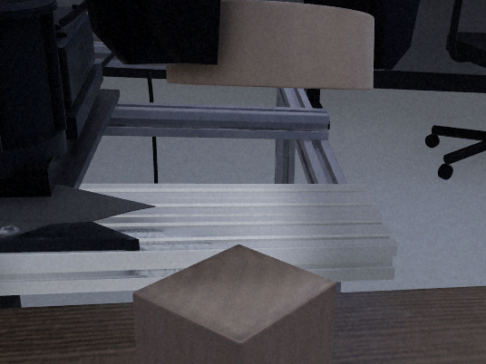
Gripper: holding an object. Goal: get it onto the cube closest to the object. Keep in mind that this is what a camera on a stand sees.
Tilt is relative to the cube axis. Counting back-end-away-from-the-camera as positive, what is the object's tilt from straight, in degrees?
13.5 degrees
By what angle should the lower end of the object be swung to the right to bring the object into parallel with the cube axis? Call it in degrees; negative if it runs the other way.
-1.4
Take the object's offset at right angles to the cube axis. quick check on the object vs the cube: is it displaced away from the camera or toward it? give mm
away from the camera, 18.2 mm
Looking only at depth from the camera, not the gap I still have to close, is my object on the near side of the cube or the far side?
It's on the far side.
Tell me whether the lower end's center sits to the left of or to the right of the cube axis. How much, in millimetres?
right, 6.4 mm
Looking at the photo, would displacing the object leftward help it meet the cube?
Yes
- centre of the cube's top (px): (239, 285)
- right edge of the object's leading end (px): (372, 89)
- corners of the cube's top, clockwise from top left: (130, 290), (239, 240), (339, 281), (239, 343)
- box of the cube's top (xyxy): [130, 240, 339, 343]
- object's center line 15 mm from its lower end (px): (272, 12)
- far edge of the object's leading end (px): (272, 85)
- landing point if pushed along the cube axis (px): (269, 245)
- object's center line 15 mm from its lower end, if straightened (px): (275, 13)
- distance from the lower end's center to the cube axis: 19.3 mm
